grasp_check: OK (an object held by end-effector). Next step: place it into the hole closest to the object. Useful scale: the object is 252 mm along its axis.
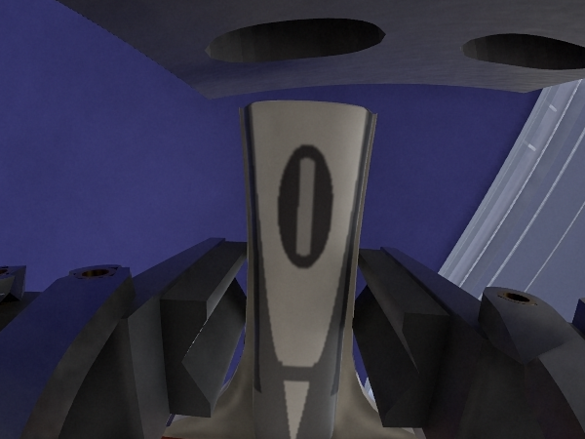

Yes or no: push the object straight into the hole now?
No. Swing the object's rear end 8° right, pivoting on its leading end. Move the object 15.8 mm to the near side. Then push it straight in.
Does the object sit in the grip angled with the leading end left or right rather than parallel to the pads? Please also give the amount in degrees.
Left, 1°
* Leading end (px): (308, 109)
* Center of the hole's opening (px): (295, 42)
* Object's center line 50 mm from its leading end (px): (300, 294)
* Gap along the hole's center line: 13.8 mm
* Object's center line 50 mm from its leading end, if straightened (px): (324, 292)
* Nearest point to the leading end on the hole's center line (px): (302, 98)
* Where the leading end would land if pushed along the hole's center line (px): (302, 60)
